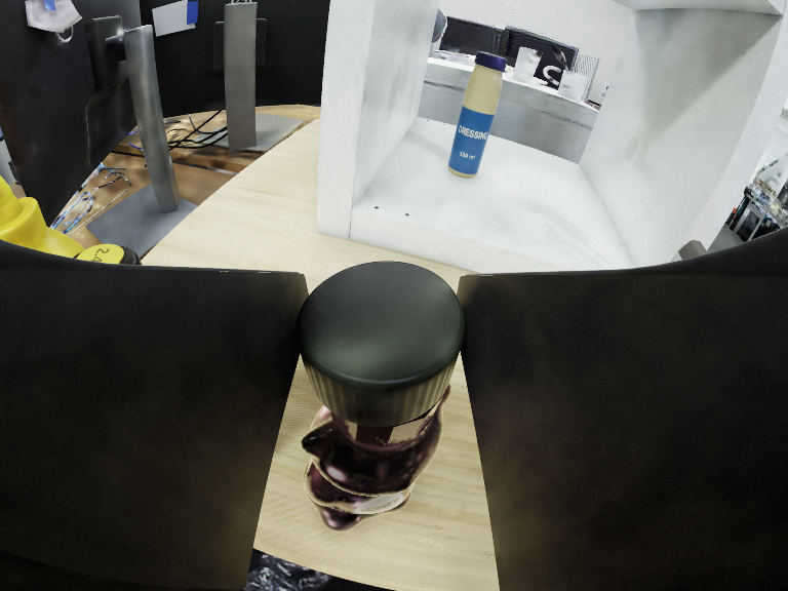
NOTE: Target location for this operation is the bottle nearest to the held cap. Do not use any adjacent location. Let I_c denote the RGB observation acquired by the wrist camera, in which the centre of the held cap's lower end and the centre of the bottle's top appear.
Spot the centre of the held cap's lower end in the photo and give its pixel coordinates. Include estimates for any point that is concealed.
[380, 358]
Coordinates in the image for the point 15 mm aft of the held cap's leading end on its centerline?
[379, 325]
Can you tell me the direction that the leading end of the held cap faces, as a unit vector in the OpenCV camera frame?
[-0.01, 0.66, 0.75]
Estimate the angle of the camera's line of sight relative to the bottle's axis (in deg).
33
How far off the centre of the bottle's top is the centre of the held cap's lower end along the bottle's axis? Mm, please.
5.4 mm
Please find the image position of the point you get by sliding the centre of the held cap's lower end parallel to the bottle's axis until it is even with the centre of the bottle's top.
[378, 369]
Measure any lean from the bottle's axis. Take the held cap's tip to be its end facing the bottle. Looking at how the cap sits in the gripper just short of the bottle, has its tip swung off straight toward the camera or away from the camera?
Its tip has swung 5° away from the camera.
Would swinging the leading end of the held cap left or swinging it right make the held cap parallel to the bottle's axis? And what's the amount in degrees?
7 deg left
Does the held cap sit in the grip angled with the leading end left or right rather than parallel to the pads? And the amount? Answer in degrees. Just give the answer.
0 deg
